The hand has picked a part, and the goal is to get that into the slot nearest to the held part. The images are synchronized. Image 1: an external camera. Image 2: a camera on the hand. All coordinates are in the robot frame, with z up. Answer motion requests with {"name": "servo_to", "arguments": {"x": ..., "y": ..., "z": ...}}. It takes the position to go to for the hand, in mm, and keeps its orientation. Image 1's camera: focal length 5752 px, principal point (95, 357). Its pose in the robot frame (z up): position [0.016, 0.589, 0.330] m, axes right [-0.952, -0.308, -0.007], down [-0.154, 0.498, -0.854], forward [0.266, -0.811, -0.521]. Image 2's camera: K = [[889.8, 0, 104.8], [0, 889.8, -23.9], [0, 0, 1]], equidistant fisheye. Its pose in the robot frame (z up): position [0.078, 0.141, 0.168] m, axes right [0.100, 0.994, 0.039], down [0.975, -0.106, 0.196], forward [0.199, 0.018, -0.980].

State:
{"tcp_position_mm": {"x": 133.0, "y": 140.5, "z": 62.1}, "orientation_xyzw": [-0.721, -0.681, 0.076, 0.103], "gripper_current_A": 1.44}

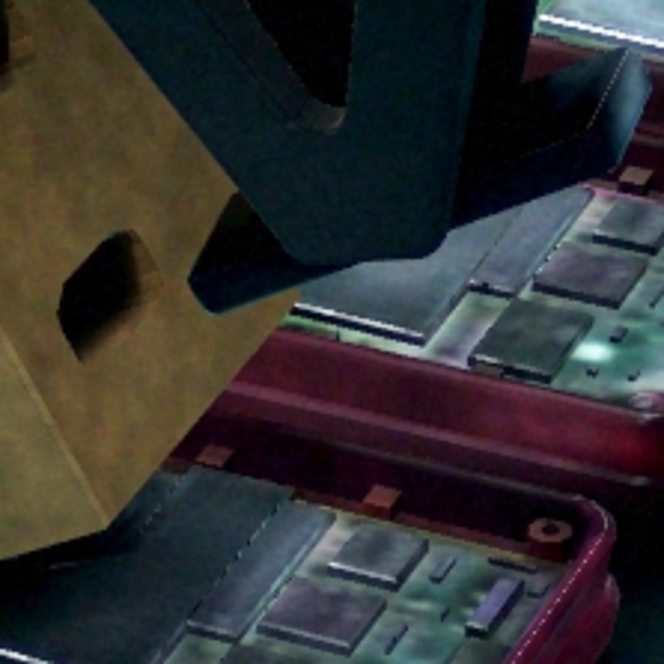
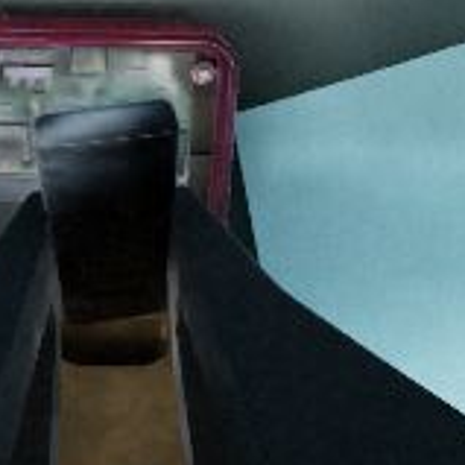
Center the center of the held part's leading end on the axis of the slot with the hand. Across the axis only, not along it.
{"name": "servo_to", "arguments": {"x": 132.8, "y": 140.4, "z": 61.8}}
